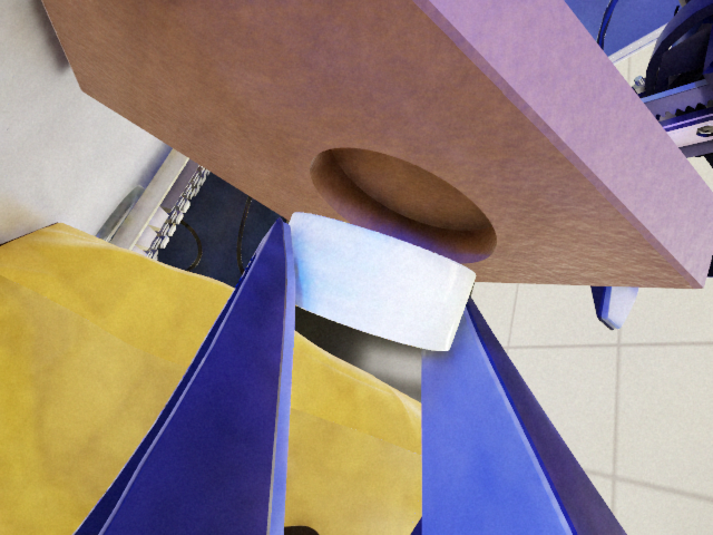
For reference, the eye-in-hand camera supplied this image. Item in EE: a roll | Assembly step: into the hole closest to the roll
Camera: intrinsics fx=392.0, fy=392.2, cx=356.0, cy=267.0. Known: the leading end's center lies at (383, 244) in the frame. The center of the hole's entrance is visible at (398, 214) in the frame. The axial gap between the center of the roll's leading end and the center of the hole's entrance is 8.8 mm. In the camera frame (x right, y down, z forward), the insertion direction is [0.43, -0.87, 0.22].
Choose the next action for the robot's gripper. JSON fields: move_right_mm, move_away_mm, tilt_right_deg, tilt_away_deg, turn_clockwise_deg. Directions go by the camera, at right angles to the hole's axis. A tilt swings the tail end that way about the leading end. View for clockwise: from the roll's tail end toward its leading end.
{"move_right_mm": 0.1, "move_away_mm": 0.7, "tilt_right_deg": -7, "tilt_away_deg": -12, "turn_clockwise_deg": 0}
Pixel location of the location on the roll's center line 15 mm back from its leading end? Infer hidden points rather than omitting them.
(363, 304)
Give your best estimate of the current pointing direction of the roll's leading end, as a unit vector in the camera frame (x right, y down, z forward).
[0.32, -0.95, 0.01]
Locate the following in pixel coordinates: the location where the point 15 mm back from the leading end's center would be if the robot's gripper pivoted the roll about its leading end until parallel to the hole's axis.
(356, 301)
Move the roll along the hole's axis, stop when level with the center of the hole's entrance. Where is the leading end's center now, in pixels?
(398, 213)
